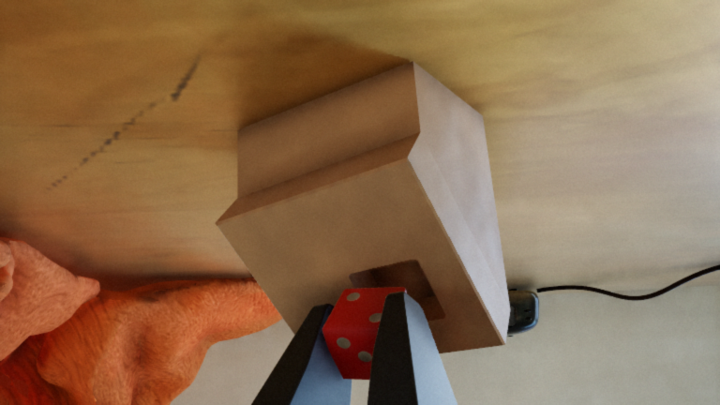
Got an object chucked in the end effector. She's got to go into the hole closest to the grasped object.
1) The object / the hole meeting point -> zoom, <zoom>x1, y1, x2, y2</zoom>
<zoom>300, 205, 500, 405</zoom>
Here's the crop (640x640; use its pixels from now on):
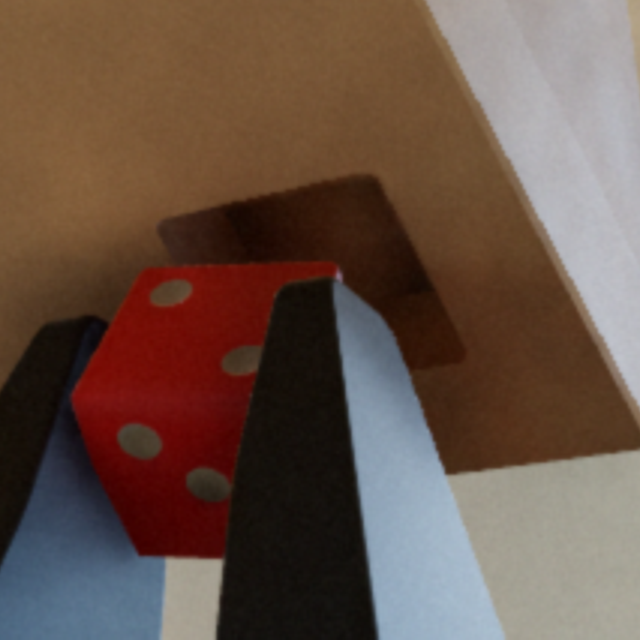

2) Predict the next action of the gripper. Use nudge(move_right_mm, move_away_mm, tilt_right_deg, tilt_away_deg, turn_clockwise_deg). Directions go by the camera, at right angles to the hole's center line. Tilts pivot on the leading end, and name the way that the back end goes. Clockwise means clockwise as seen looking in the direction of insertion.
nudge(2.1, -4.4, 1, 5, -13)

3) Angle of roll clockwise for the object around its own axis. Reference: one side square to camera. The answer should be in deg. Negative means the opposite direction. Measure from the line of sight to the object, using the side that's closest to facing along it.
-32

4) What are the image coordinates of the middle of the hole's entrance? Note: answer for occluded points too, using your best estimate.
(310, 290)

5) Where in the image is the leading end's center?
(258, 341)

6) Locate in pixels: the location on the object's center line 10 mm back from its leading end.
(219, 434)

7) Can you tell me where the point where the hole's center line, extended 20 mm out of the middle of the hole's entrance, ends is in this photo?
(229, 501)

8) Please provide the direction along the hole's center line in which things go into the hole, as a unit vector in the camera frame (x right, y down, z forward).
[0.31, -0.54, 0.79]

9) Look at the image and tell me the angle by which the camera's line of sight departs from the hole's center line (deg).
45

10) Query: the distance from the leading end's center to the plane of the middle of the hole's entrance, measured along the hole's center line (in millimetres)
2

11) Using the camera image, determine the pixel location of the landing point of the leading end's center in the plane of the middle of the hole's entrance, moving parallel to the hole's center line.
(267, 318)

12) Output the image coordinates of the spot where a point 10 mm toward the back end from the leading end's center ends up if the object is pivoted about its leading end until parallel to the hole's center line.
(217, 442)
